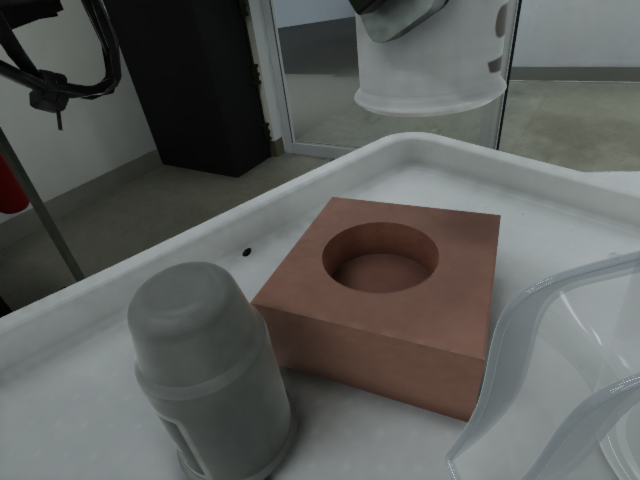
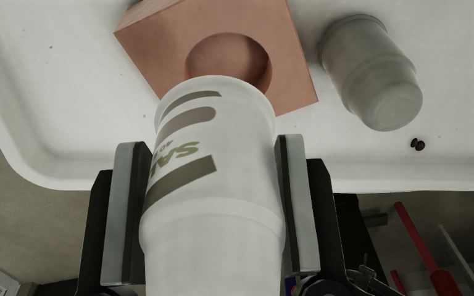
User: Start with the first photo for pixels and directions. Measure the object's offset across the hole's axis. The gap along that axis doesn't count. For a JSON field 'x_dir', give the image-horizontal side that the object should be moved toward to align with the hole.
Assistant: left

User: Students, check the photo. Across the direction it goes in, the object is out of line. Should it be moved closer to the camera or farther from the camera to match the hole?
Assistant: Farther

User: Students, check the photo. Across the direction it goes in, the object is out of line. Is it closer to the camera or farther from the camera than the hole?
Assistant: Closer

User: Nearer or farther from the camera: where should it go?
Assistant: farther
